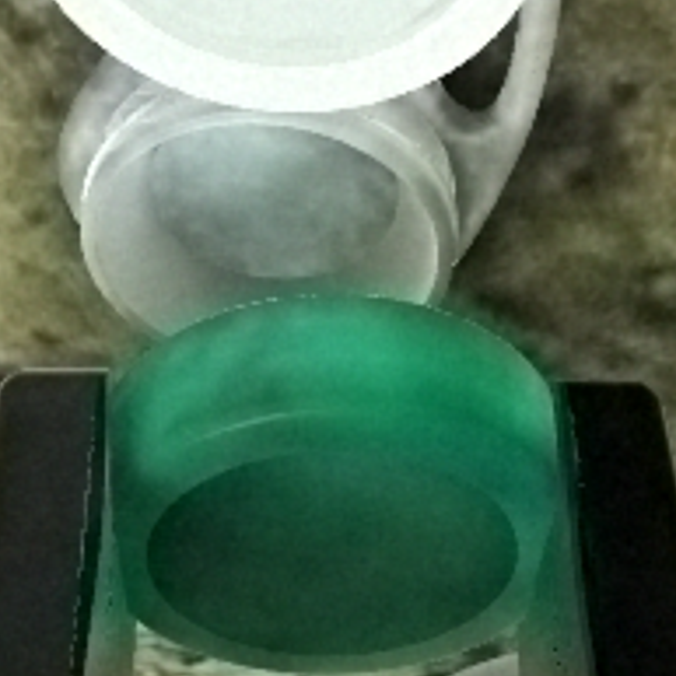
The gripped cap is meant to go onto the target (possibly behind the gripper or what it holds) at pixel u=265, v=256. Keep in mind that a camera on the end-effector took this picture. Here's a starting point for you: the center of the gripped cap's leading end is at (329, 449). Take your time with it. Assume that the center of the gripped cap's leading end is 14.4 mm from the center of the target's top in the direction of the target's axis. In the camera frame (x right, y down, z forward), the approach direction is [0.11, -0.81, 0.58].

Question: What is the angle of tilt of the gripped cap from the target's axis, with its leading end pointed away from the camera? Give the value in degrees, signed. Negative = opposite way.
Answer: +0.8
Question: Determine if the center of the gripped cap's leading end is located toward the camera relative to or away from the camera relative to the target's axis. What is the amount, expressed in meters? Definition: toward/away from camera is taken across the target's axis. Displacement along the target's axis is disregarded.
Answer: Away, 0.0028 m
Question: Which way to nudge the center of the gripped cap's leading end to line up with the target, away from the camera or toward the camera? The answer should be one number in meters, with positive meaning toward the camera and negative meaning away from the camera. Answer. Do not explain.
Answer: +0.0028
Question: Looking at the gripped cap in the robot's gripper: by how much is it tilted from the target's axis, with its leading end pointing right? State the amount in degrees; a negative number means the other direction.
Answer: -4.6
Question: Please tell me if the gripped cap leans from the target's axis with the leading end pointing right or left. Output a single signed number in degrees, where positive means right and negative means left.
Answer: -4.6
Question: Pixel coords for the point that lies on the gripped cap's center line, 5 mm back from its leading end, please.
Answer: (331, 510)
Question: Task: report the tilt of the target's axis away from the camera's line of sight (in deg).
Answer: 46.2°
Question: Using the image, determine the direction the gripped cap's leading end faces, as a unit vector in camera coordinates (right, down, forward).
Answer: [0.03, -0.80, 0.59]
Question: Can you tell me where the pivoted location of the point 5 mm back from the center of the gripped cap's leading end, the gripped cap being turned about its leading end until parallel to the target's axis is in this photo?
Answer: (324, 511)
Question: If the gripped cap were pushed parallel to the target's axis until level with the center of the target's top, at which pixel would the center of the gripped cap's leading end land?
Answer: (342, 290)
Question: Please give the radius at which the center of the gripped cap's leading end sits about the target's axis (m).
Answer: 0.0063 m
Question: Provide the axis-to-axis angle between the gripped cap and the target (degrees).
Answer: 4.7°
